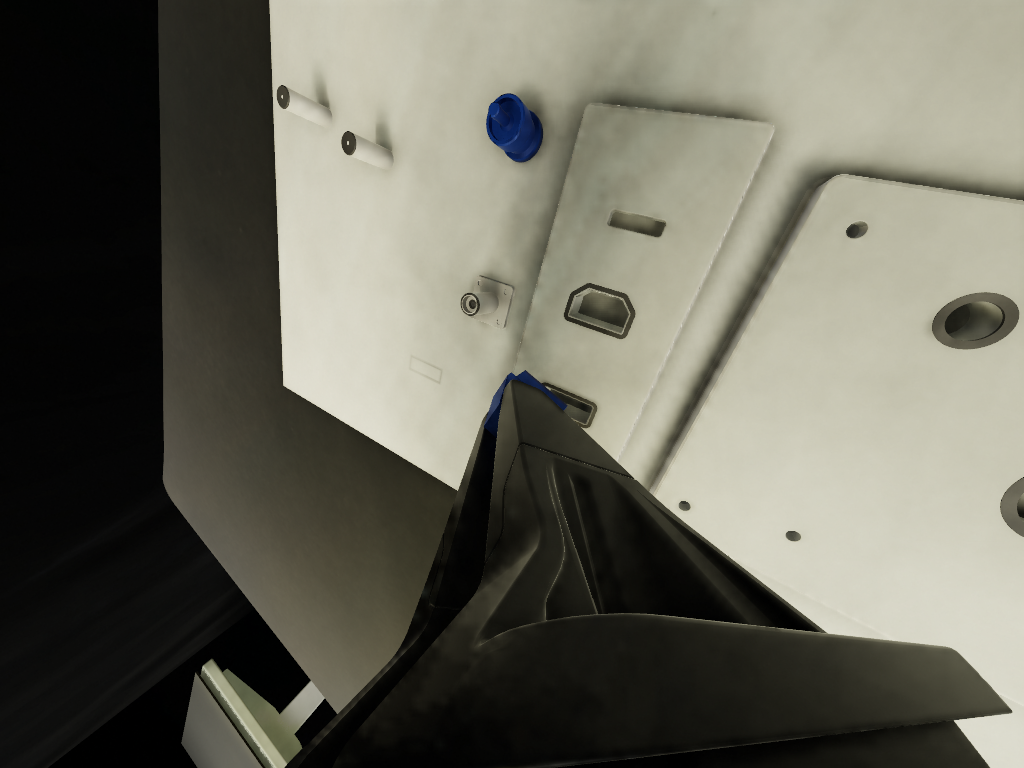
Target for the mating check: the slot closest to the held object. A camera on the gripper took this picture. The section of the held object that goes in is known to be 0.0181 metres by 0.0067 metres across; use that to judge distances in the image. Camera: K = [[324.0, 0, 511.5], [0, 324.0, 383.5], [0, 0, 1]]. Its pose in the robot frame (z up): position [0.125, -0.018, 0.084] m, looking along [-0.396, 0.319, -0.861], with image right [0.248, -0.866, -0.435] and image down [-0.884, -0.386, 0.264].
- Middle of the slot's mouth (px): (565, 405)
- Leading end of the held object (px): (540, 394)
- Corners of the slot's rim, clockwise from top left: (544, 386), (592, 407), (585, 424), (539, 403)
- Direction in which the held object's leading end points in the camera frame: [0.46, -0.32, 0.83]
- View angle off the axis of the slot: 26 deg
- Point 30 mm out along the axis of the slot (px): (535, 437)
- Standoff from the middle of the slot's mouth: 16.8 mm
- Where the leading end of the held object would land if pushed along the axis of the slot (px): (556, 381)
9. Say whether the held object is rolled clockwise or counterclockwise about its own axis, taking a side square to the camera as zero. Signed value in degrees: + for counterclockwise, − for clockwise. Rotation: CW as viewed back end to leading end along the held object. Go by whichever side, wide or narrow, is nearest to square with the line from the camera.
+9
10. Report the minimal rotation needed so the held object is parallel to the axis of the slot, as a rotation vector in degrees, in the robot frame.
[0, 4, 0]
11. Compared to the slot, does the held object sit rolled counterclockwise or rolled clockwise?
Clockwise
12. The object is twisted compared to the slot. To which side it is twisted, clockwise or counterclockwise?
Clockwise
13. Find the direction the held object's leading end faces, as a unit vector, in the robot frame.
[0.06, -0.01, -1.00]
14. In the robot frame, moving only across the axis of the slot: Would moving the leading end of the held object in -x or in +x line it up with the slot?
-x
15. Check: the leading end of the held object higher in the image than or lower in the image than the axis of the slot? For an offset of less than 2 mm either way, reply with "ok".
Higher
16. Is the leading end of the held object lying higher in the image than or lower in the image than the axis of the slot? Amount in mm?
8.9 mm higher
